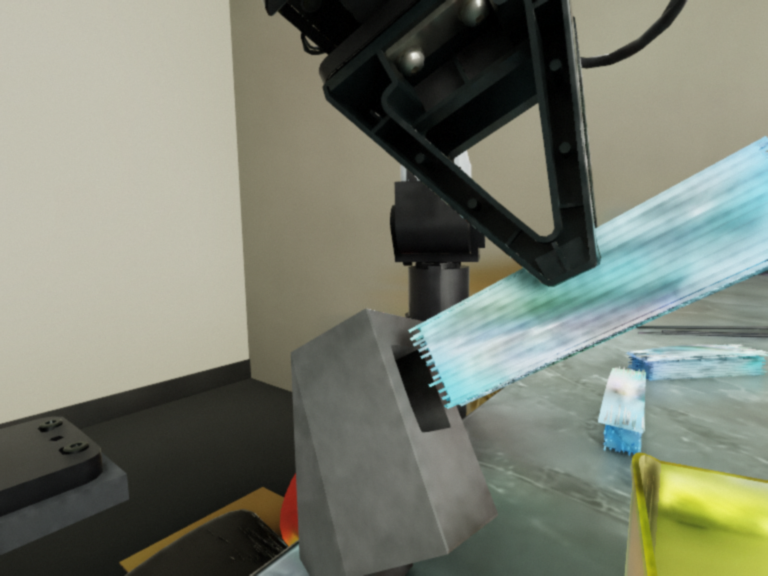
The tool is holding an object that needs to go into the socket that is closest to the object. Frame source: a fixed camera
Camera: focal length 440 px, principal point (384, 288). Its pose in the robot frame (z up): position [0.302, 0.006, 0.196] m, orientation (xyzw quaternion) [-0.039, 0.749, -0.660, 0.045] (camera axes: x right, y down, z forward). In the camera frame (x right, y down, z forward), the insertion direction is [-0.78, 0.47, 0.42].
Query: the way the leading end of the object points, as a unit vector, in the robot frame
[0.83, -0.24, -0.51]
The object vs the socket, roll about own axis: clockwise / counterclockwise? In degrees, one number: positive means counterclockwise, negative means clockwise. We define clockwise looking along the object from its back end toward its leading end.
+2
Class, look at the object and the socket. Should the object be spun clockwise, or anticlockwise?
clockwise
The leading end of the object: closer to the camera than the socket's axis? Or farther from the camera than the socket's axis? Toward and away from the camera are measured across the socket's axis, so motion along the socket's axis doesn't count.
closer
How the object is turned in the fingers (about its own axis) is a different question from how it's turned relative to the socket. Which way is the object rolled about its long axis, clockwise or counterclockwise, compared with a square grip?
clockwise
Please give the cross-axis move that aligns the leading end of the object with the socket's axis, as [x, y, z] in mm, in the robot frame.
[-1.8, -0.3, -2.7]
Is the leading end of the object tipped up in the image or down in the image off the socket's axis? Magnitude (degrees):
1° down
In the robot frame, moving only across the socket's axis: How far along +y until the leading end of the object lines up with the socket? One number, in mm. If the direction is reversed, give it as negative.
-0.3
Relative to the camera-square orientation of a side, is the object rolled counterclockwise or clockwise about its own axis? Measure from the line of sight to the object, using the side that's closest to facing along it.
clockwise
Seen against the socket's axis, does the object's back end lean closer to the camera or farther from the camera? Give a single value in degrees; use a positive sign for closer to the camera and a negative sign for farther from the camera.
-1
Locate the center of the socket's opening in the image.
(421, 386)
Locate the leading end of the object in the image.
(434, 369)
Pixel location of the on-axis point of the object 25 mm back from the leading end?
(506, 334)
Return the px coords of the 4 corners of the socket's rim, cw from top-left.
(389, 344), (421, 348), (451, 427), (420, 434)
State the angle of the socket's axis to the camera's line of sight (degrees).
63
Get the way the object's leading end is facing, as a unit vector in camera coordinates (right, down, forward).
[-0.78, 0.48, 0.40]
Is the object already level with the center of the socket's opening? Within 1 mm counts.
no
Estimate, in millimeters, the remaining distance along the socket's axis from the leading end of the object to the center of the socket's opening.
7.2 mm
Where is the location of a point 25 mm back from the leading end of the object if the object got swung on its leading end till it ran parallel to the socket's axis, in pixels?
(506, 335)
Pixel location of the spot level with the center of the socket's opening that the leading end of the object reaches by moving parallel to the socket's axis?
(415, 378)
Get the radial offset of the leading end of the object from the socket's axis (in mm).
3.3
